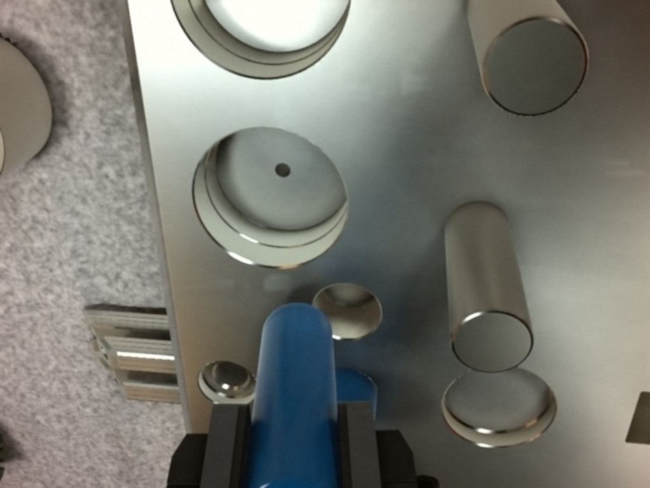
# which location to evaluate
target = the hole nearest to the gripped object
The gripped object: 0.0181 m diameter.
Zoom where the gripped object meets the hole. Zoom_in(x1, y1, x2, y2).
zoom_in(140, 138, 490, 488)
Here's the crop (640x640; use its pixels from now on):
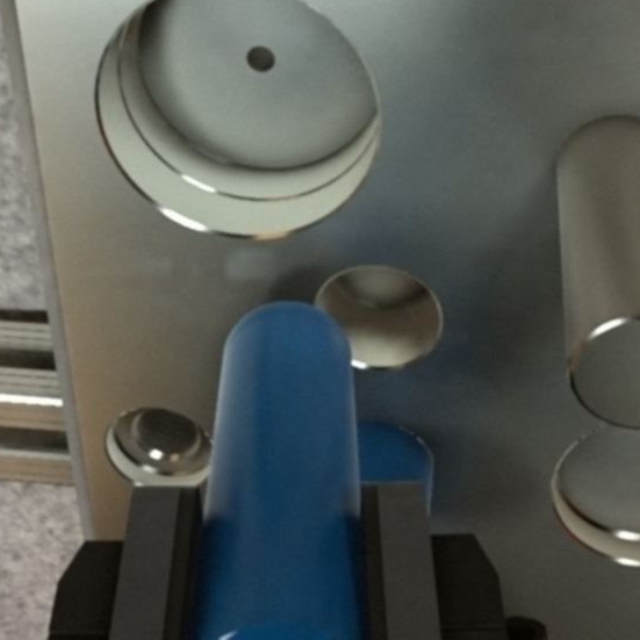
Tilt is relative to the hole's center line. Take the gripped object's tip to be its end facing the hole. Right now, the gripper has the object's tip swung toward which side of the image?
Left
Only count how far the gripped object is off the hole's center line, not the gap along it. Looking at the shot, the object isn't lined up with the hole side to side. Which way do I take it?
Right
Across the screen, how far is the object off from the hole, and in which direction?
11.5 mm to the left
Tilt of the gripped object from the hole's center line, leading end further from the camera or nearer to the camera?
Further
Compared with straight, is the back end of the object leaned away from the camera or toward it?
Toward the camera
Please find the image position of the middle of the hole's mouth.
(377, 318)
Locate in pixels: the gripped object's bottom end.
(288, 355)
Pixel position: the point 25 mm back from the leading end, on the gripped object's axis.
(284, 458)
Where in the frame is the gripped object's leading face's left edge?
(224, 345)
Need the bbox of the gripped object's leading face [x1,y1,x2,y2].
[224, 298, 351, 409]
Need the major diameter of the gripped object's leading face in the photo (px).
128 px
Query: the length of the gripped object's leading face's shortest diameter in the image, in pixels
110 px
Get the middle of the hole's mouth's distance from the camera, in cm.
18.6 cm
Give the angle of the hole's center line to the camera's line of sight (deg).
37°
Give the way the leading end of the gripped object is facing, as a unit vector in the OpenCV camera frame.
[-0.02, -0.39, 0.92]
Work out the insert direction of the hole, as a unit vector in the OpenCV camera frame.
[0.13, -0.52, 0.85]
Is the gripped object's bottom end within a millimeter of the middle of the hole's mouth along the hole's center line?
No
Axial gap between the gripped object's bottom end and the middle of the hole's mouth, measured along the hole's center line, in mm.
10.5 mm
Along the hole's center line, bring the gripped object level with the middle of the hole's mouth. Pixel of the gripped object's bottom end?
(299, 311)
